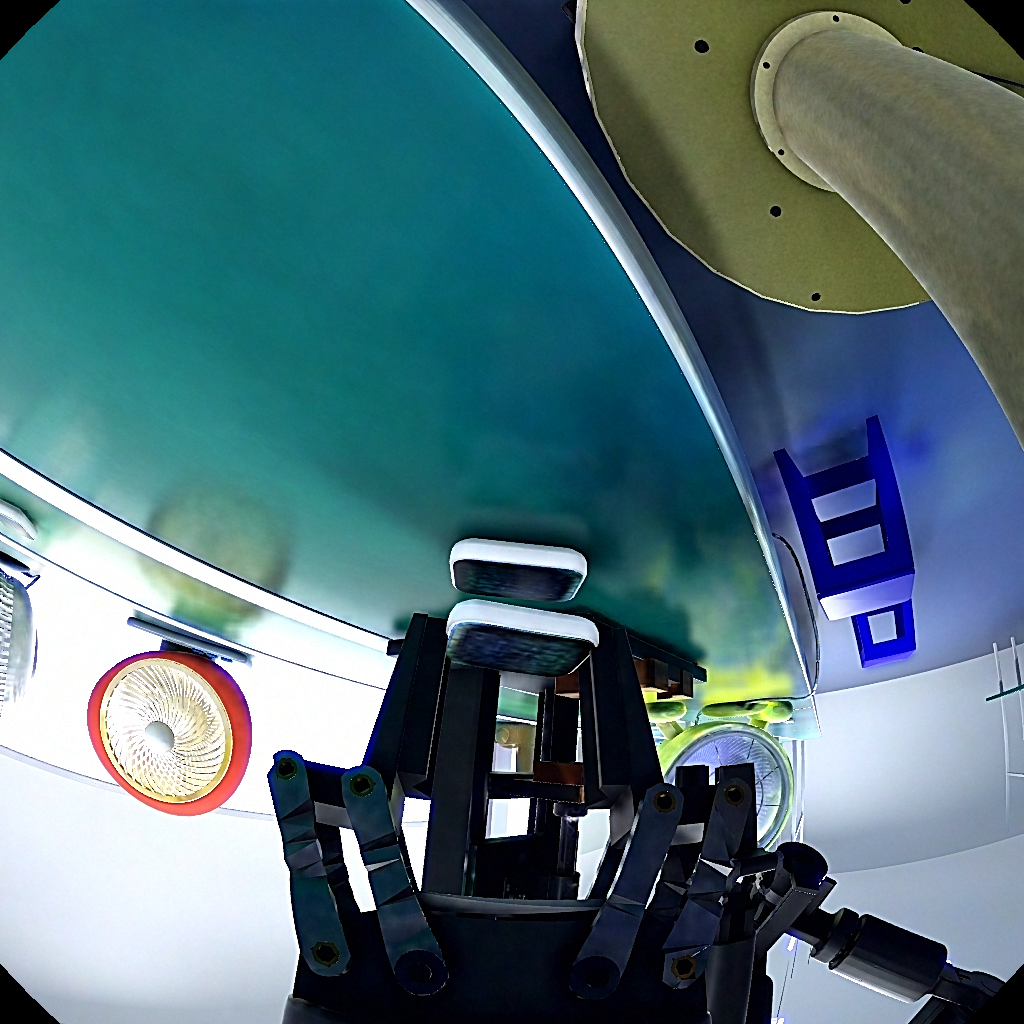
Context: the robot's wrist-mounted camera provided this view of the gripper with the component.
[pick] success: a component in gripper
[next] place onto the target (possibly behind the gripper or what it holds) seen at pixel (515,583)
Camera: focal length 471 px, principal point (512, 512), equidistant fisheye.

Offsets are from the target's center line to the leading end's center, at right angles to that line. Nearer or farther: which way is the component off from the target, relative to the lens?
Nearer
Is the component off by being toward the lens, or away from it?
Toward the lens, 7.1 mm.
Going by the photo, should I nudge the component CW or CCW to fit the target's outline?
Nudge it 9° CCW.
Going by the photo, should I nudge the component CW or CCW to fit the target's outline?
Nudge it 9° CCW.
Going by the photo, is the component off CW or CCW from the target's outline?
It's off 9° CW.
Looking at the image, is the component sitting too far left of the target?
No
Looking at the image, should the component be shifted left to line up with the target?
Yes
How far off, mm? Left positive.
-2.1 mm
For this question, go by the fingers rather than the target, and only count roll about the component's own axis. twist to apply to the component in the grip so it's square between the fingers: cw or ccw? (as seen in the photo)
ccw
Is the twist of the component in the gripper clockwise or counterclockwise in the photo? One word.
clockwise
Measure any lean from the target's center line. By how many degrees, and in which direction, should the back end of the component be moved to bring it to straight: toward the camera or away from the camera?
11°, away from the camera
